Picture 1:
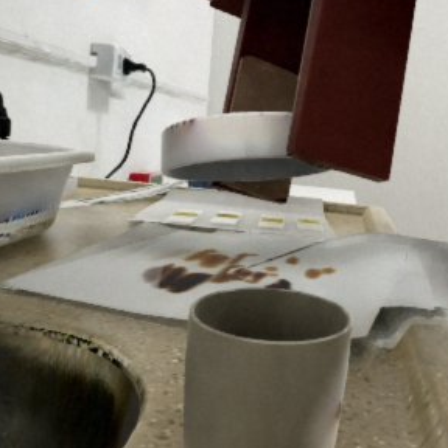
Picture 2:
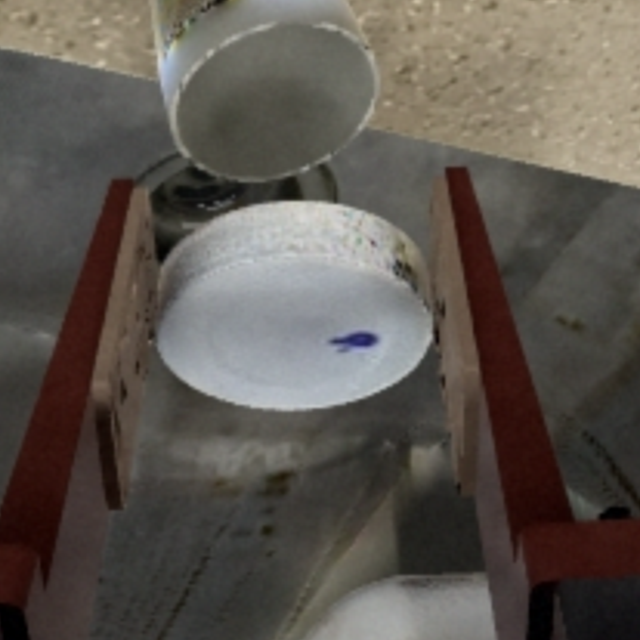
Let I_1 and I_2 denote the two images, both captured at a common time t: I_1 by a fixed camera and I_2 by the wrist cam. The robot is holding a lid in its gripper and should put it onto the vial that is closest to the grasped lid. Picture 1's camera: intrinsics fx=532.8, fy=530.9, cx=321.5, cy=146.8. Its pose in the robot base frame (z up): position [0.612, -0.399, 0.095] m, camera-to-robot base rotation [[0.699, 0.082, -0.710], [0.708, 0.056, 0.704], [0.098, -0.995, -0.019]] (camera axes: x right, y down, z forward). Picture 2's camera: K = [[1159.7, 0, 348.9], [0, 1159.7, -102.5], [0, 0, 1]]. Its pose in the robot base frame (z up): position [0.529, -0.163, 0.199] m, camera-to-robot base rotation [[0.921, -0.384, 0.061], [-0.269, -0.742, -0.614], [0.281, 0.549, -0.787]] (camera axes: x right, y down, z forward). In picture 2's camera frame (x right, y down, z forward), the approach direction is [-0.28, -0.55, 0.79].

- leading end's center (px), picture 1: [252, 171]
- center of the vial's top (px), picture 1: [272, 310]
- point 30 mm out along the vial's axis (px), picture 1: [284, 187]
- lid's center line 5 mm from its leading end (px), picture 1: [251, 150]
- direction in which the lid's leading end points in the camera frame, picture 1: [0.06, 0.98, -0.17]
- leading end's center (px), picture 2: [294, 283]
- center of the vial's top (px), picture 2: [278, 105]
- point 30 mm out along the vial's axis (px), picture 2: [321, 235]
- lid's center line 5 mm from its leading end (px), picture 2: [294, 311]
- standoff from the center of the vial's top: 33.0 mm
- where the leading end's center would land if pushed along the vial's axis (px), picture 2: [250, 136]
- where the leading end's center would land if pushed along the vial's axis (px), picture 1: [239, 305]
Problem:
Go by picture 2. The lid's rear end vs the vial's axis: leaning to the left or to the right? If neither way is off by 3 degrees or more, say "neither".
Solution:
left
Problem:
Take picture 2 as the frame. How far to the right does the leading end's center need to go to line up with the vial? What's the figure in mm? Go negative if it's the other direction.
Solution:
6.4
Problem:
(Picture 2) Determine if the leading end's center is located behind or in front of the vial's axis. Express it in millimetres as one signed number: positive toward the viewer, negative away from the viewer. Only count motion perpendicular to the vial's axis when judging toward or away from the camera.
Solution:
-5.3
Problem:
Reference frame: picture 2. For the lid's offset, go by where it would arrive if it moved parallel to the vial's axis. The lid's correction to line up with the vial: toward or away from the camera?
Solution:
Toward
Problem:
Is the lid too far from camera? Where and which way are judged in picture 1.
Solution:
Yes
